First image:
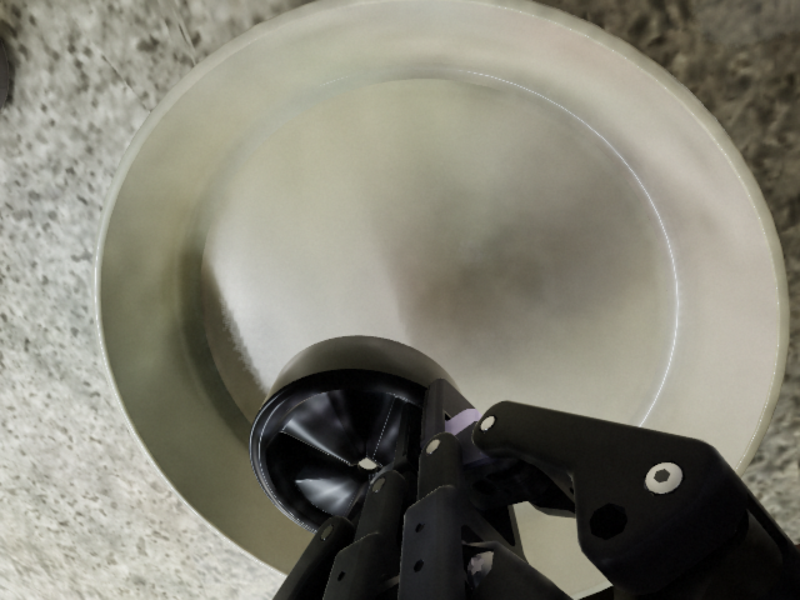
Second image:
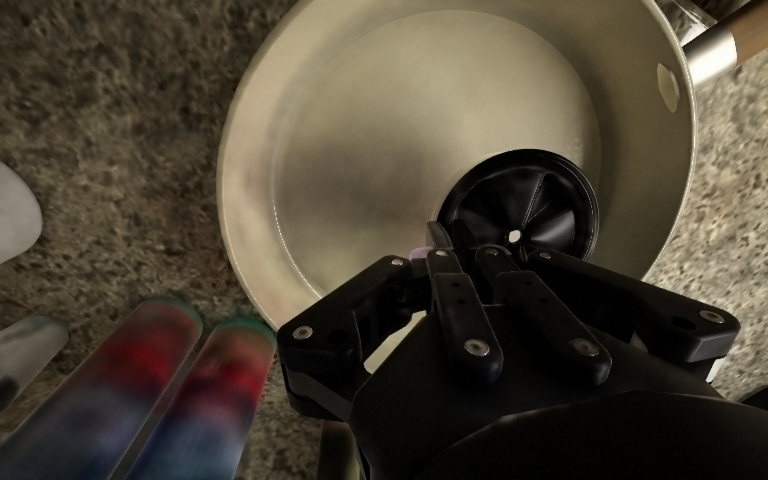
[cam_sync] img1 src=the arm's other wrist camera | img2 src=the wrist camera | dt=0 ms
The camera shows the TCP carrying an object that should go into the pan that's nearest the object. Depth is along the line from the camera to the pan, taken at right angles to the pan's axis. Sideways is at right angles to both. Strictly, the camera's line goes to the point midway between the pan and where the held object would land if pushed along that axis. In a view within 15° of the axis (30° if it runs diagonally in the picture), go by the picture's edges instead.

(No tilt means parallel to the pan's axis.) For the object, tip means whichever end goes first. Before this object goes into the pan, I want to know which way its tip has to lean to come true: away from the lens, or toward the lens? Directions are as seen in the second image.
Toward the lens
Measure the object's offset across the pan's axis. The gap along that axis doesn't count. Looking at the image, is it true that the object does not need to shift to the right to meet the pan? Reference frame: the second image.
Yes
